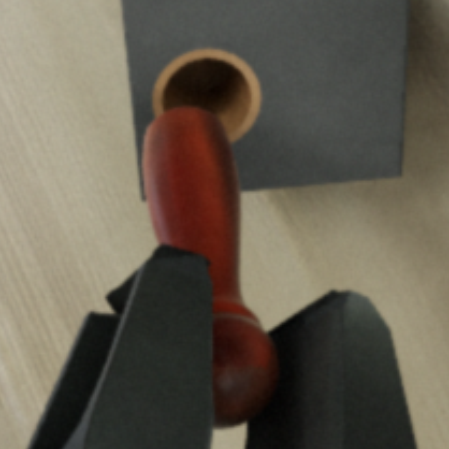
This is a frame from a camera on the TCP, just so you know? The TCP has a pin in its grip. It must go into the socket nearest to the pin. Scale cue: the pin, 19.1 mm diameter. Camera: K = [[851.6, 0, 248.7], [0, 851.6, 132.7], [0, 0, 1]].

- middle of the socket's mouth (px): (207, 100)
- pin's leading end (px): (185, 139)
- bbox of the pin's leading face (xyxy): [143, 104, 226, 173]
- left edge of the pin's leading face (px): (144, 147)
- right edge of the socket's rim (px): (251, 92)
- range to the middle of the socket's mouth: 20.2 cm
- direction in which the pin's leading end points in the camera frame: [-0.14, -0.55, 0.82]
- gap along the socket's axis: 19 mm
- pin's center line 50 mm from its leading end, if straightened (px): (204, 270)
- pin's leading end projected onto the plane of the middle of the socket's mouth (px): (180, 104)

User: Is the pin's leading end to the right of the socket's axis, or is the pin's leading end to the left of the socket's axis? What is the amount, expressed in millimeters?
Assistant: left, 6 mm

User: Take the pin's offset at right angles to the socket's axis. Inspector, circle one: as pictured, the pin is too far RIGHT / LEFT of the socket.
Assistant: Left

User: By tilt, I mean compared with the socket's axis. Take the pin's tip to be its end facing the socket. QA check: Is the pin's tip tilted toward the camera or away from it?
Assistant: The tip is tilted 9° toward the camera.

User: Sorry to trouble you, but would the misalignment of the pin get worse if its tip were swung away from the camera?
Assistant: No
